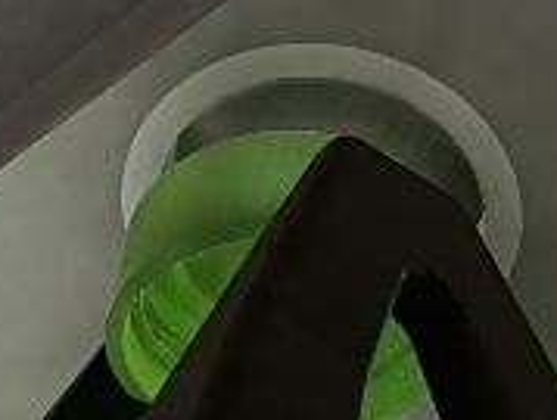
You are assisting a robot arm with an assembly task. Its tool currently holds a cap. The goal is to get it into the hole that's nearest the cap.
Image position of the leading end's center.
[288, 239]
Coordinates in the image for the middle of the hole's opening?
[318, 217]
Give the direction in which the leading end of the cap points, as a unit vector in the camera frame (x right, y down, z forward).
[-0.02, -0.65, 0.76]
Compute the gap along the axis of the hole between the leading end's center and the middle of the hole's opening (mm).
4 mm
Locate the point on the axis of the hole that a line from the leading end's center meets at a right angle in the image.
[312, 242]
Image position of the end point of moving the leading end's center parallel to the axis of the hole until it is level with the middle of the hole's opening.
[296, 214]
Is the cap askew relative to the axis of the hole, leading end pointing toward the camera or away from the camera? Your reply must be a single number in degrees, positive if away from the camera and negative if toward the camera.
-8
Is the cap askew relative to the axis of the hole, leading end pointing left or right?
Left
